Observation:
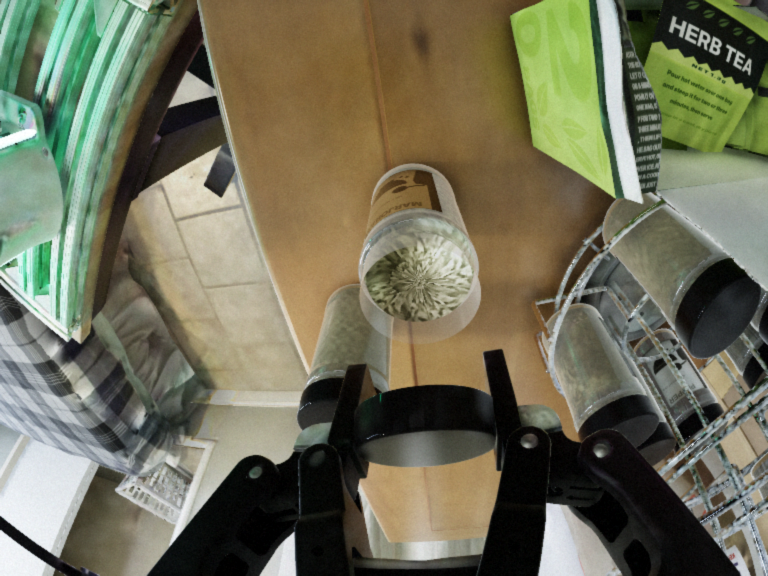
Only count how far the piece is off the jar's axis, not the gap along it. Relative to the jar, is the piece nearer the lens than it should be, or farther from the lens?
Farther

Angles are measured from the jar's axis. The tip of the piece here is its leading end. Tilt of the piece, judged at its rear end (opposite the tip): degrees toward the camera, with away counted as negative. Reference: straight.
-14°
